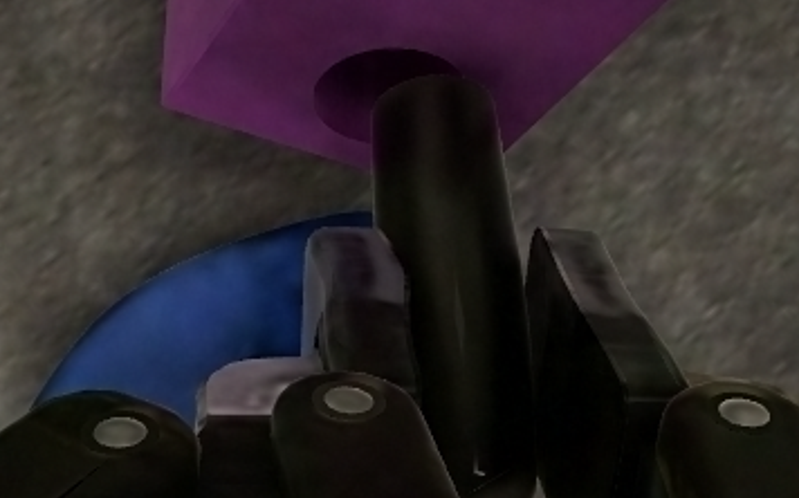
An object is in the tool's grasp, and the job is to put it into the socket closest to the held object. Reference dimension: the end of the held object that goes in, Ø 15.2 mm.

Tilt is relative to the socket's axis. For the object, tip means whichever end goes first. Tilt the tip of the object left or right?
Right

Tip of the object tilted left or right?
Left

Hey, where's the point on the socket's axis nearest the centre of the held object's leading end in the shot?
[390, 113]

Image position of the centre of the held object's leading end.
[432, 110]

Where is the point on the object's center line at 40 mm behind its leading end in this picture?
[462, 427]

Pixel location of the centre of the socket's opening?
[390, 98]

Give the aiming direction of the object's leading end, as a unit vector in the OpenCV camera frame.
[-0.02, -0.90, 0.44]

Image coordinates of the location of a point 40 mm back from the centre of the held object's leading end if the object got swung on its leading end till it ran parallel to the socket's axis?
[442, 421]

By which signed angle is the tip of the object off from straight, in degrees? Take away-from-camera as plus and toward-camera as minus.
-2°

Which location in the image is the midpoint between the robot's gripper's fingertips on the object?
[451, 315]

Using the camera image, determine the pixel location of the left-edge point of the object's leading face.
[369, 115]

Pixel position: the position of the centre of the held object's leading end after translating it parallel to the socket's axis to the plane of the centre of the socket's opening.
[431, 94]

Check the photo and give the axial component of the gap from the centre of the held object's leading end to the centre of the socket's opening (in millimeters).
2 mm

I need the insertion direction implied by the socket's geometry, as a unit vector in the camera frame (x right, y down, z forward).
[0.04, -0.88, 0.47]
